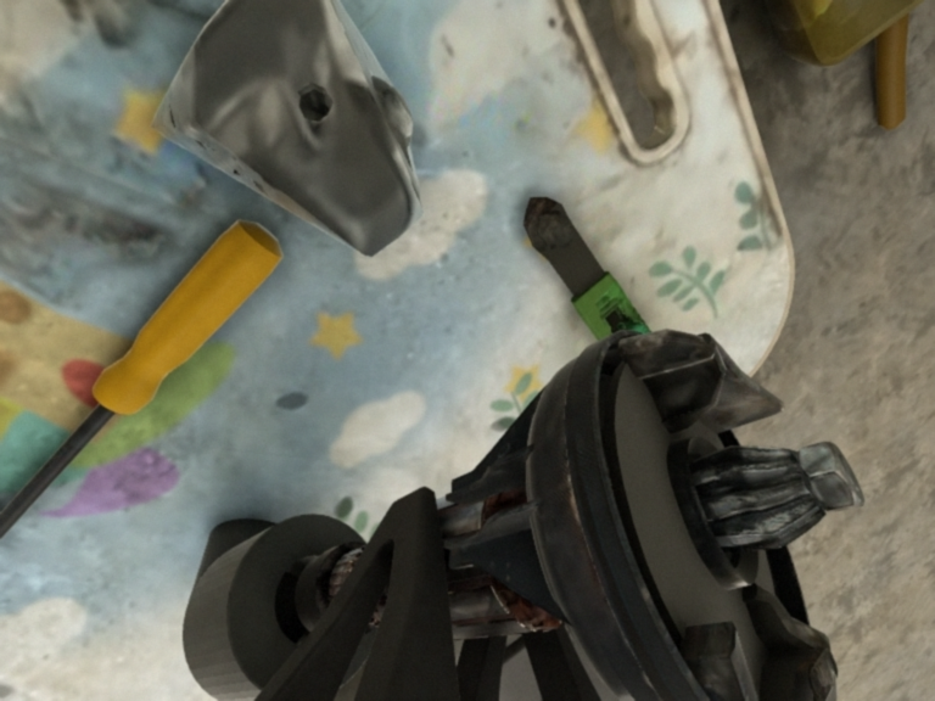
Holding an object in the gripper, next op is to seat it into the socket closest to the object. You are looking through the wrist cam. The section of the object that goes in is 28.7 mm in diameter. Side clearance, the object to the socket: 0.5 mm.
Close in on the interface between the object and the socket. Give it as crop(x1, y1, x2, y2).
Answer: crop(140, 361, 480, 701)
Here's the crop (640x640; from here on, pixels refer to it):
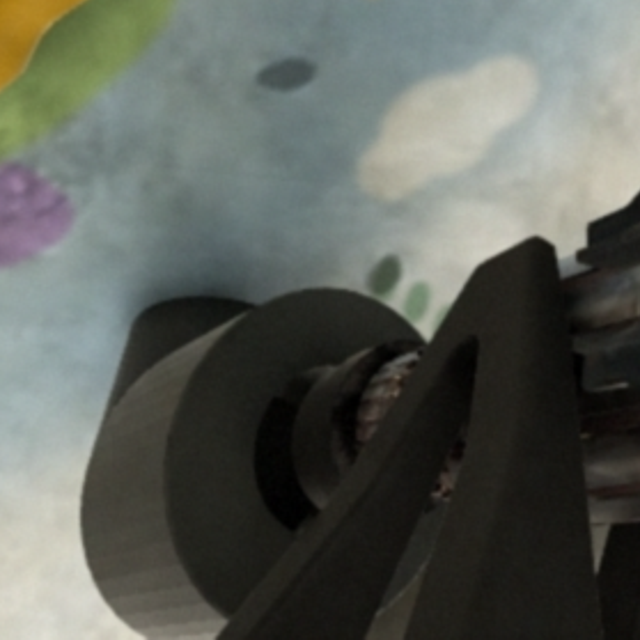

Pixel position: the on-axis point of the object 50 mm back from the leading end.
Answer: (522, 398)

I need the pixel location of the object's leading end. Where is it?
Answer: (355, 437)

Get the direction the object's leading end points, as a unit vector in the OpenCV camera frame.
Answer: [-0.69, 0.42, 0.60]

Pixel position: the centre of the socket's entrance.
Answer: (329, 447)

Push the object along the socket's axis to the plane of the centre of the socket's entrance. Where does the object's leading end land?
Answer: (328, 446)

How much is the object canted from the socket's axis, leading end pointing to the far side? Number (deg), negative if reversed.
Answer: 0

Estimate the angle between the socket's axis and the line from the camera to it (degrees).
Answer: 29°

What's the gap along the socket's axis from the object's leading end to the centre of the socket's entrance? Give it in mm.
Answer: 10 mm

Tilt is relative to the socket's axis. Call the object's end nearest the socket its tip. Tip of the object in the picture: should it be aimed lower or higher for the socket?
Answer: lower

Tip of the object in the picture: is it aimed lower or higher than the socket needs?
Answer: higher

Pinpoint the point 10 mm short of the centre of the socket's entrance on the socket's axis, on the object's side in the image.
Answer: (355, 439)
